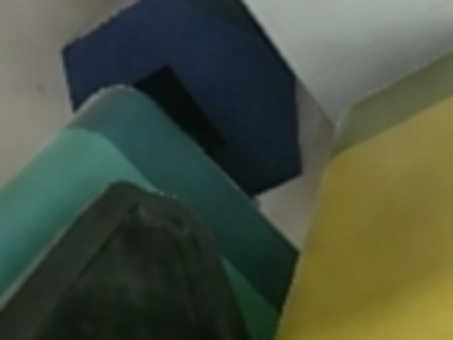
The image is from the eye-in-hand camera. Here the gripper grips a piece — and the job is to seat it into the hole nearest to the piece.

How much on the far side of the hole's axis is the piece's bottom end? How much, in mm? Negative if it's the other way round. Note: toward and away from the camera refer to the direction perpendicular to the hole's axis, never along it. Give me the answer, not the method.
4.9
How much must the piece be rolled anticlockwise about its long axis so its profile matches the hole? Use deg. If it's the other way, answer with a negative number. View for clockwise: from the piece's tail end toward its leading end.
-12
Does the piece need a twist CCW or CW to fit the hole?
It needs a 12° twist CW.
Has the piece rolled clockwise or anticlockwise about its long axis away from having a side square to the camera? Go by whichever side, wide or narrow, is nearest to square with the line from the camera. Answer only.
clockwise
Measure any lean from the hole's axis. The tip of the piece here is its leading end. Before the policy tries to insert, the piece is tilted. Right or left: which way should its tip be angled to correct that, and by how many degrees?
Left, 5 degrees
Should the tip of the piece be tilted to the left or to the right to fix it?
The tip should be tilted to the left.
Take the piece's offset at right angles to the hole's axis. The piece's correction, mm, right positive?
-8.9 mm
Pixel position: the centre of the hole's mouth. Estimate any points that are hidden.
(179, 114)
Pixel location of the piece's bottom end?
(218, 172)
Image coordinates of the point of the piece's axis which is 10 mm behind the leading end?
(194, 208)
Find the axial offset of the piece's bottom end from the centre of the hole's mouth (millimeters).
1.4 mm
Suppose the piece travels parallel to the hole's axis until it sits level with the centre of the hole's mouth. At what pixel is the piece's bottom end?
(221, 167)
